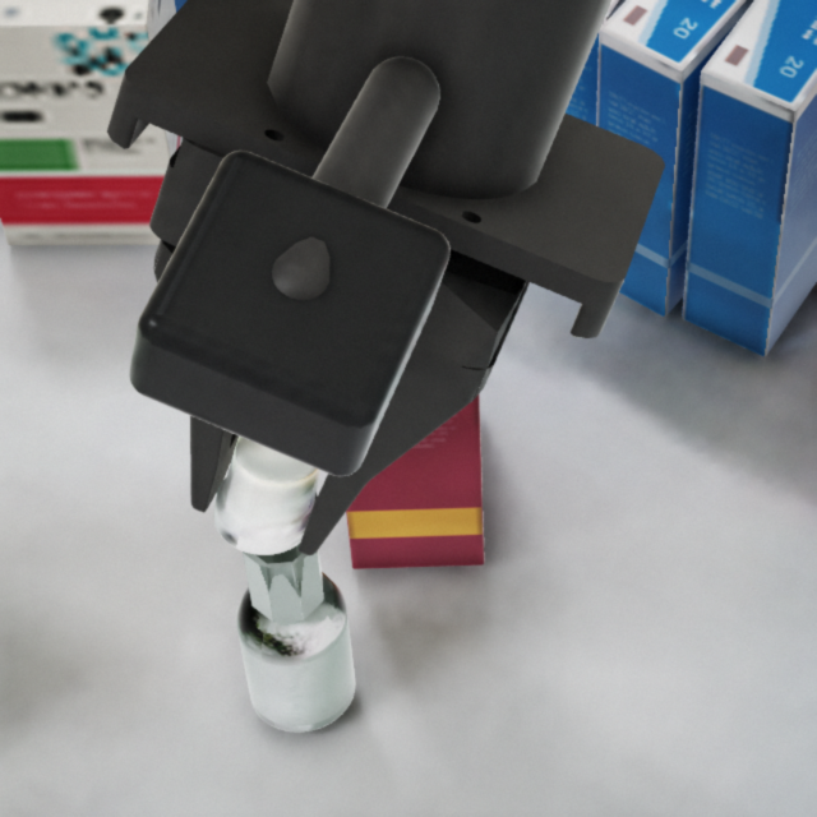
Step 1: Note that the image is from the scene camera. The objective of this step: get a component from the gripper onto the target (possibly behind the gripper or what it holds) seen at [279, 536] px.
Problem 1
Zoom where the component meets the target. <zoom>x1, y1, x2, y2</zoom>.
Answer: <zoom>170, 380, 390, 600</zoom>
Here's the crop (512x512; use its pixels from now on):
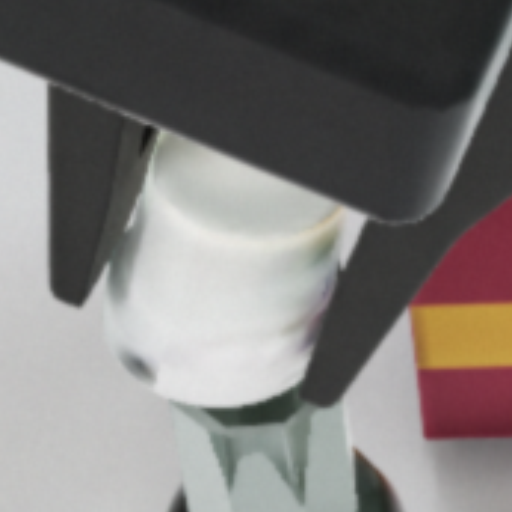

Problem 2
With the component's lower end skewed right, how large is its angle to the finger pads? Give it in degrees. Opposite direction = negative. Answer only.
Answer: +1

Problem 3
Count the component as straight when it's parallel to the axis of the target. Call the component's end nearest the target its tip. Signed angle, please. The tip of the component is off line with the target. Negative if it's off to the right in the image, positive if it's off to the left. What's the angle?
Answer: 11°

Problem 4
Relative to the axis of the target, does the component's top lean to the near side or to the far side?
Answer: Near side

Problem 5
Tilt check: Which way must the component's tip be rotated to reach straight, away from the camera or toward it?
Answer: The tip must be rotated 6° toward the camera.

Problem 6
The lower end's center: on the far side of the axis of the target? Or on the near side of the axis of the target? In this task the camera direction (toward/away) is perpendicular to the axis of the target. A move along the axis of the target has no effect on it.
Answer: Far side

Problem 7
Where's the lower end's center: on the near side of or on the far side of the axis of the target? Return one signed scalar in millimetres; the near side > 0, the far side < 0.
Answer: -2.3

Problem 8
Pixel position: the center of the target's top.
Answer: [253, 364]

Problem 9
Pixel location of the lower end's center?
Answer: [217, 316]

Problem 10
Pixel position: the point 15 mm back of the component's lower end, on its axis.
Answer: [236, 239]

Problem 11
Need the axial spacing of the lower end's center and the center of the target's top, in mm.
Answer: 5.8 mm

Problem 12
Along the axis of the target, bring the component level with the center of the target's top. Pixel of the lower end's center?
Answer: [222, 349]
